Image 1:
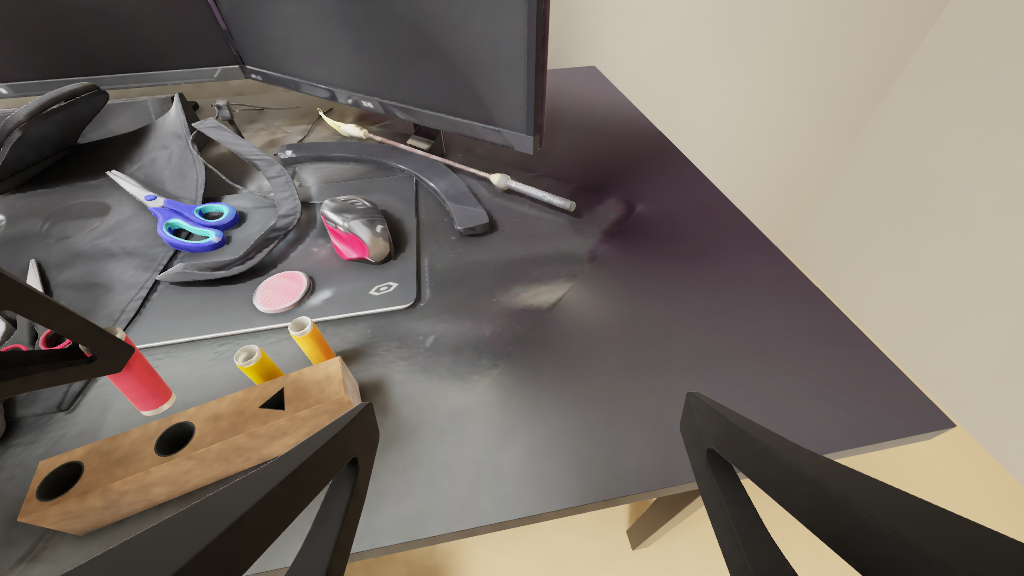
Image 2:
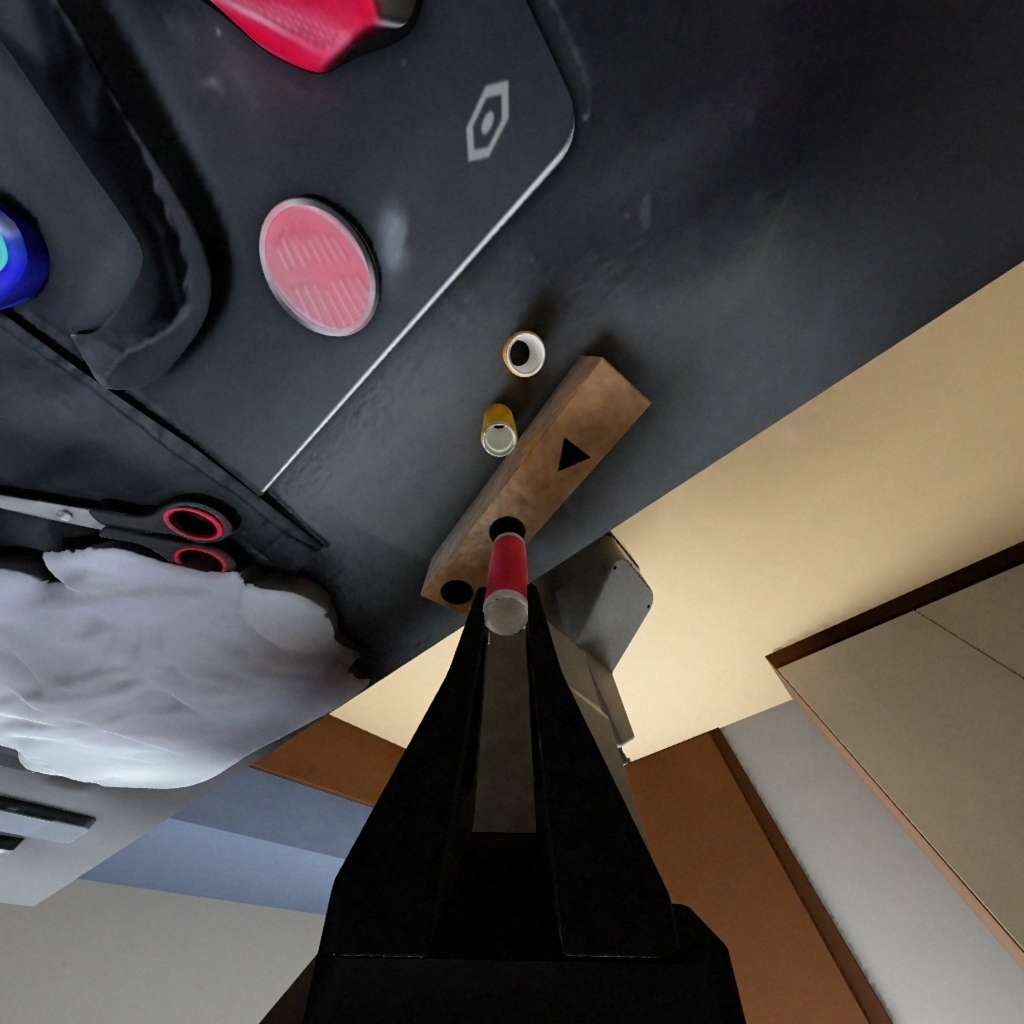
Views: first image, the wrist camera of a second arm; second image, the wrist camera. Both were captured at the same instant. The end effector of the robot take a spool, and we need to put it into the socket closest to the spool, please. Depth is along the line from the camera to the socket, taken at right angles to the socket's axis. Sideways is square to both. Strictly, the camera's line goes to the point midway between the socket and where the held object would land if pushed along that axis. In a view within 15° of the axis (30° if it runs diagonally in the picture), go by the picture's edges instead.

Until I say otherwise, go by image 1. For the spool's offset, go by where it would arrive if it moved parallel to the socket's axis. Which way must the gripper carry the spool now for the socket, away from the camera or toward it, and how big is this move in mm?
Away from the camera, 1.1 mm.
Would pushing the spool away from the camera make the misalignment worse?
No
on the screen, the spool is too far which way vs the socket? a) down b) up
b
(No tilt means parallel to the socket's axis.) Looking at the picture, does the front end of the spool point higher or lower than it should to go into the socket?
lower
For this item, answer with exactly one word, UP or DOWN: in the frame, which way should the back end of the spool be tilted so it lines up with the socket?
DOWN
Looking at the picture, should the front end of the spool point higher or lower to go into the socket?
higher
